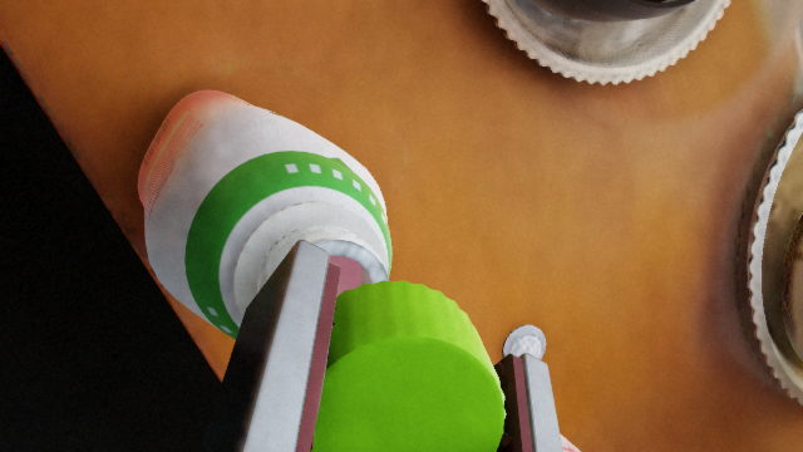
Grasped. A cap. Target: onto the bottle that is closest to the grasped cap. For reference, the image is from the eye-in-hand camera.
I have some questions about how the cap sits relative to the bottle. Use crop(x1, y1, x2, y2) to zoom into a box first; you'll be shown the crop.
crop(250, 142, 560, 452)
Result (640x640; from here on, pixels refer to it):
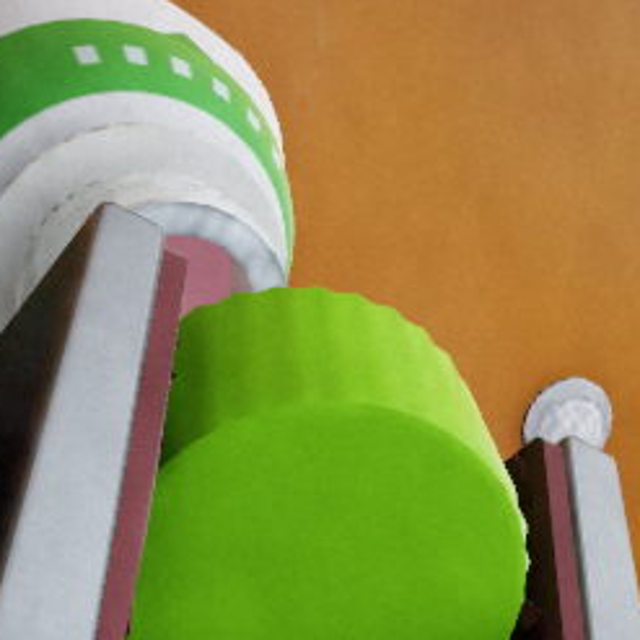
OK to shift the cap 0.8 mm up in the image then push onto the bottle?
Not yet. Tilt the cap's tail end 11 deg right and 7 deg up in the image, pivoting on its leading end. Then make that move, and push it straight on.
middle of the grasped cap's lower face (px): [281, 470]
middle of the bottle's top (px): [169, 327]
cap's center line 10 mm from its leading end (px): [301, 544]
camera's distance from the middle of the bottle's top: 15.0 cm
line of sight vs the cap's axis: 32 deg
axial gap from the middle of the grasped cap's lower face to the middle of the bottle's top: 33.4 mm
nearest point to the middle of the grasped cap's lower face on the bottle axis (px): [282, 460]
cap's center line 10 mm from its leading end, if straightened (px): [327, 526]
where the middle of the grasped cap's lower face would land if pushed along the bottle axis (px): [168, 335]
